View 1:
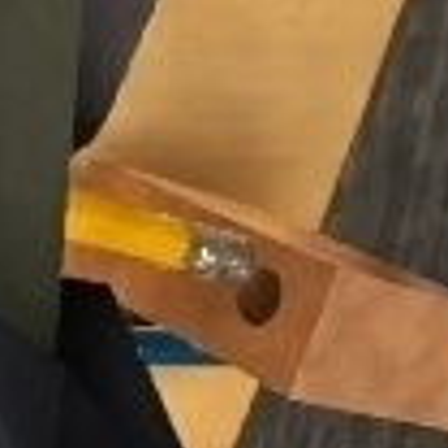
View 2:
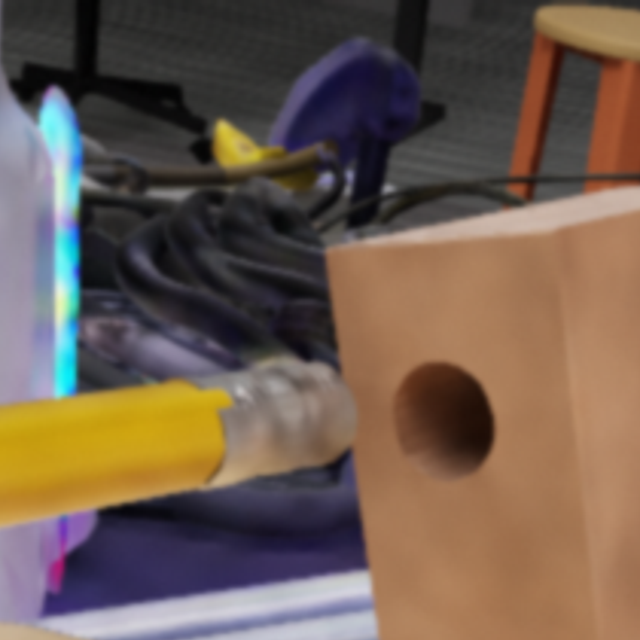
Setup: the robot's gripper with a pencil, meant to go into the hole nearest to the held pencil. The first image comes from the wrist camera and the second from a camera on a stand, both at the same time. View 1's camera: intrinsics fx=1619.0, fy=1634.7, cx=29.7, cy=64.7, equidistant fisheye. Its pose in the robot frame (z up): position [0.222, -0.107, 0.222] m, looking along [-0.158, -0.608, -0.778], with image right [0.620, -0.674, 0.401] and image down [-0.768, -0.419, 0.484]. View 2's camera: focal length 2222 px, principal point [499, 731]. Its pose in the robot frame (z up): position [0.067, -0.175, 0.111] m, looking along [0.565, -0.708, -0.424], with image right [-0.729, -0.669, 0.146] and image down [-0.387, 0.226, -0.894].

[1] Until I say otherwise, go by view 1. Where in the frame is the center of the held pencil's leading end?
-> [235, 261]

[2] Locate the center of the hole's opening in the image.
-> [259, 296]

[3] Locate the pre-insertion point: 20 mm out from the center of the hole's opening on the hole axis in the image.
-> [168, 272]

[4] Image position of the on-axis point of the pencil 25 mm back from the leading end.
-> [122, 229]

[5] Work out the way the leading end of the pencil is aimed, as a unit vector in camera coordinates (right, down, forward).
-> [0.73, 0.26, 0.63]

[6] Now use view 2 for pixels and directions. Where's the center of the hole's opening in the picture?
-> [442, 421]

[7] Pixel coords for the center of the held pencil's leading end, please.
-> [314, 414]

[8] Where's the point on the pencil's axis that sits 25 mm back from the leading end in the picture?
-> [86, 452]

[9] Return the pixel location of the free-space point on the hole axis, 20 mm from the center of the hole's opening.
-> [289, 473]

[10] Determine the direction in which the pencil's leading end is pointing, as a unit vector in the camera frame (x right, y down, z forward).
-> [0.54, -0.22, 0.82]

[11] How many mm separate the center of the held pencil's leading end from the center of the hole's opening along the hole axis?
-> 10.0 mm

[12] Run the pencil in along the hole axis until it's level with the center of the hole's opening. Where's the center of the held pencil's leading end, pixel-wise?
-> [389, 391]

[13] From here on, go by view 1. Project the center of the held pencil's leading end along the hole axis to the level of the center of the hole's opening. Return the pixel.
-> [280, 273]

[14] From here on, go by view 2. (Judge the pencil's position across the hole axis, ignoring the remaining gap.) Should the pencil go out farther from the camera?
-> No

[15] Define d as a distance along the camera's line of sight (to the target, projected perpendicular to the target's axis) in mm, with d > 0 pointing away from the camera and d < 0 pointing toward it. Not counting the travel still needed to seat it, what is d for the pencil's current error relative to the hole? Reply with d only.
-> 4.0

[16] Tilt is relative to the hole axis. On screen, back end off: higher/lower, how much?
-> Higher, 4°

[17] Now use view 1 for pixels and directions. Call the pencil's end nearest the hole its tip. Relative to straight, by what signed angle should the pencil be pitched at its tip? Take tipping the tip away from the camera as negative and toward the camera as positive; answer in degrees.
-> +4°
